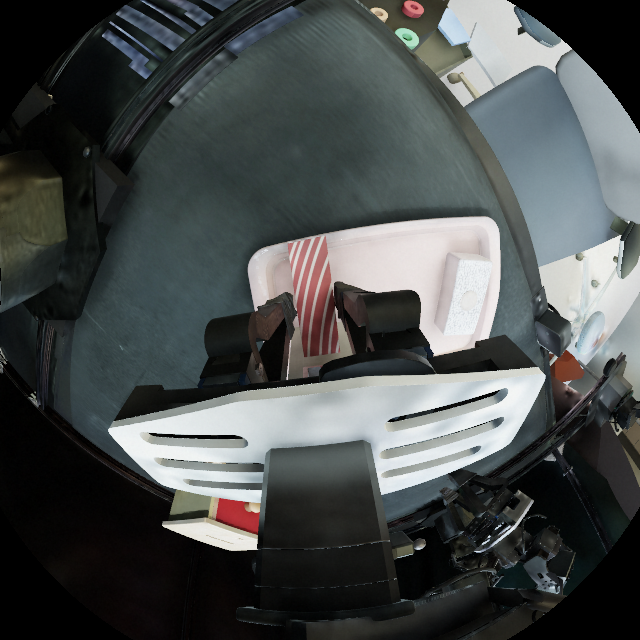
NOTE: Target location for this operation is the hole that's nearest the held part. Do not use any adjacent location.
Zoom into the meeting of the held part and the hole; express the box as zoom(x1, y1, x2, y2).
zoom(230, 230, 460, 460)
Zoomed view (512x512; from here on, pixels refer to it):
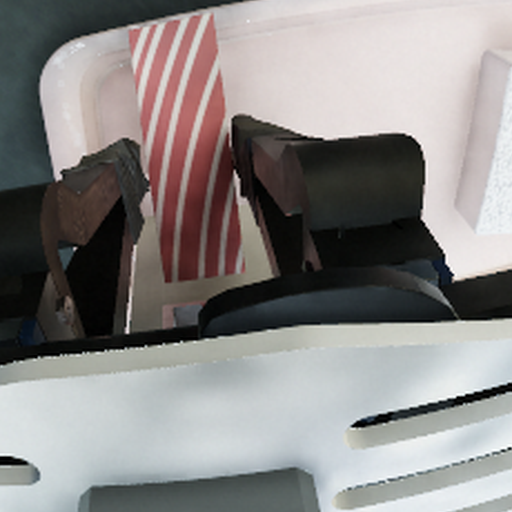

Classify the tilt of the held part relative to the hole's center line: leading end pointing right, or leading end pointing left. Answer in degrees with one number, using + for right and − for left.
0.8

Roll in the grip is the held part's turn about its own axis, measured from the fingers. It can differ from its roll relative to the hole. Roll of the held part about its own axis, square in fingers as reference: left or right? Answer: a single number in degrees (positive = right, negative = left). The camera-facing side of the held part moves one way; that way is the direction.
1.4

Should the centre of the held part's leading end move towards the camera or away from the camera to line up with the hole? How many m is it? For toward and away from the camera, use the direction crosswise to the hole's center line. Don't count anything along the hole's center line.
Towards, 0.0142 m

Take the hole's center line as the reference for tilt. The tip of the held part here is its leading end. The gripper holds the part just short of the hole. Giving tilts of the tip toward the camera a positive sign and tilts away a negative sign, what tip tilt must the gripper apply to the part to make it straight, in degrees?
-16.7°

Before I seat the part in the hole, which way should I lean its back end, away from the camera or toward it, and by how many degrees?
Toward the camera, by 16.7 degrees.

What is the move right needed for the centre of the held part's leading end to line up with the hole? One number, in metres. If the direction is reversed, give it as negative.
0.0023

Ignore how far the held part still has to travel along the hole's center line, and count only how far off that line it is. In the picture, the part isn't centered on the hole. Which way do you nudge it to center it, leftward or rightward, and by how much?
Rightward, 2.3 mm

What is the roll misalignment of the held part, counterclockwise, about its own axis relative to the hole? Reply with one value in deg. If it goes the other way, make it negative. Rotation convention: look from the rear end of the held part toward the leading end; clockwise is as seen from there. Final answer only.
1.0
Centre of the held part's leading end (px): (204, 272)
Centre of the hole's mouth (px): (218, 316)
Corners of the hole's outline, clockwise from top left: (172, 307), (260, 296), (267, 326), (173, 337)
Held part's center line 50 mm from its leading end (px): (180, 110)
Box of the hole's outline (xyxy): [172, 296, 267, 337]
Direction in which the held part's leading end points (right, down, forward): [0.14, 0.97, 0.20]
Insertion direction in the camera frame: [0.11, 0.87, 0.48]
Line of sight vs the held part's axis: 70.9°
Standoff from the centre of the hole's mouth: 0.0062 m
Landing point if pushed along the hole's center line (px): (207, 288)
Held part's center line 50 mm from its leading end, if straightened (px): (184, 120)
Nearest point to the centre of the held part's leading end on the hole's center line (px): (216, 300)
